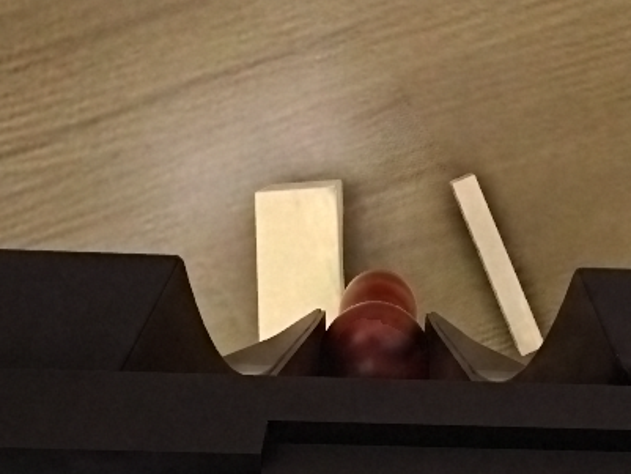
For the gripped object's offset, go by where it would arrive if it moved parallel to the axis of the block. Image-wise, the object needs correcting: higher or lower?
Higher
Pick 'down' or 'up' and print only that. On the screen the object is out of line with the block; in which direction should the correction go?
up
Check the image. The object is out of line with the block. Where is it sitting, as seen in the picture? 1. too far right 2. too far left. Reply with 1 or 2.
1
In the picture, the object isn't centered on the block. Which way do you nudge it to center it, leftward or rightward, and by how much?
Leftward, 27.8 mm
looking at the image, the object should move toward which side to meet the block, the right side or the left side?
the left side
